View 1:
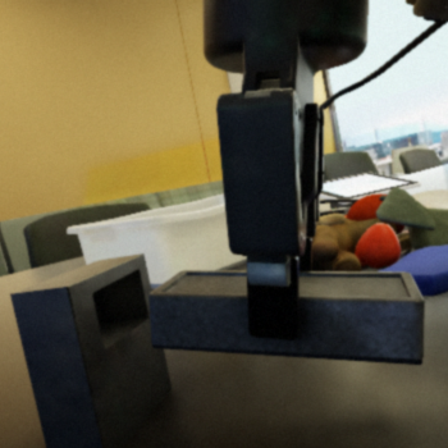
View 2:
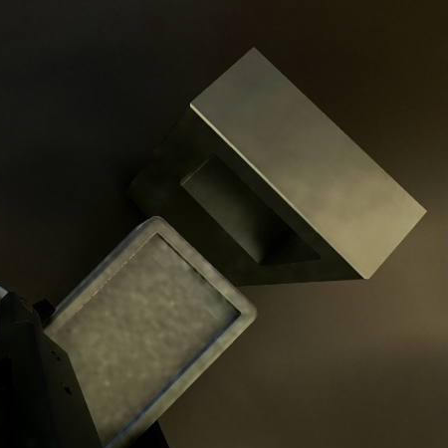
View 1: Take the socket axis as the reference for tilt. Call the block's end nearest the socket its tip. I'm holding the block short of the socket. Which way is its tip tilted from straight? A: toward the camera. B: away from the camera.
A
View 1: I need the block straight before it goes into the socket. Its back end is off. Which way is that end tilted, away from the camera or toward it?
Away from the camera.
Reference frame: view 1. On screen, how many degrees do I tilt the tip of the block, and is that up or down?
7°, down
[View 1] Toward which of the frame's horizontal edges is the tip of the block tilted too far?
Toward the top edge
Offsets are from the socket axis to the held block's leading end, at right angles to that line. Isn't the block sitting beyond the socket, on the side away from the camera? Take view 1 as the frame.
Yes
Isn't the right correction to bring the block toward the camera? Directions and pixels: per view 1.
Yes
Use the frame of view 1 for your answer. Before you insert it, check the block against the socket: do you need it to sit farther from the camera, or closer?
Closer
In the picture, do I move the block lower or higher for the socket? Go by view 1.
Move it higher in the picture.
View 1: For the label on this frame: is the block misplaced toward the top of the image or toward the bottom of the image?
Bottom
